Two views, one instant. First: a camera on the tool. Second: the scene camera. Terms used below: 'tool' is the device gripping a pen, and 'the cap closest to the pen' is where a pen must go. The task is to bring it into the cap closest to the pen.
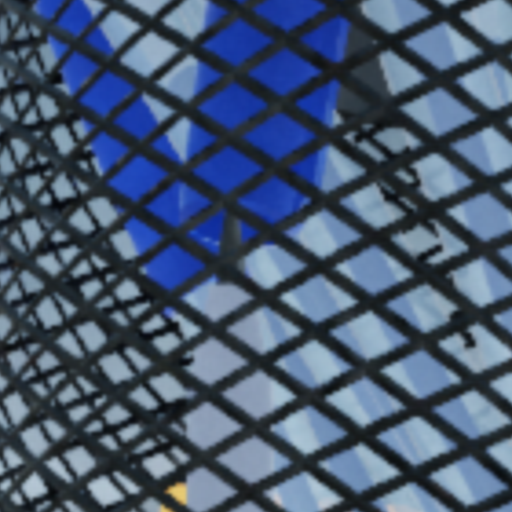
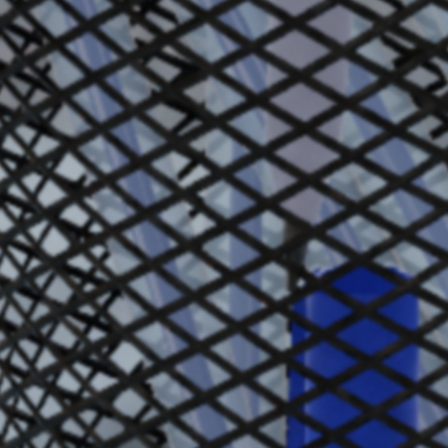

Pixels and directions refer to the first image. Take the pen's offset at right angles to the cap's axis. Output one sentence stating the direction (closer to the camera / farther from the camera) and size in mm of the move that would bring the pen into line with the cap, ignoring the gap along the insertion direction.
Move it 9 mm farther from the camera.
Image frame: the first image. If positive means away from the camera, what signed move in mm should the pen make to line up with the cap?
+9 mm
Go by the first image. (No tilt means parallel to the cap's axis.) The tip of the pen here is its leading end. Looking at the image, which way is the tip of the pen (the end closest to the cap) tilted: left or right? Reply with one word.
left
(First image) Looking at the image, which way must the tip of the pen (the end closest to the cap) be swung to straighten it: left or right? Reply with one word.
right
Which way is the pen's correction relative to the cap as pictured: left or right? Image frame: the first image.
Right
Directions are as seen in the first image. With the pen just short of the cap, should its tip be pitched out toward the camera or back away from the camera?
Back away from the camera
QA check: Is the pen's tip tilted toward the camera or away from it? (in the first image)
The tip is tilted 14° toward the camera.
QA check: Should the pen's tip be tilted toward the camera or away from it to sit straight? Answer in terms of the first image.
The tip should be tilted 14° away from the camera.
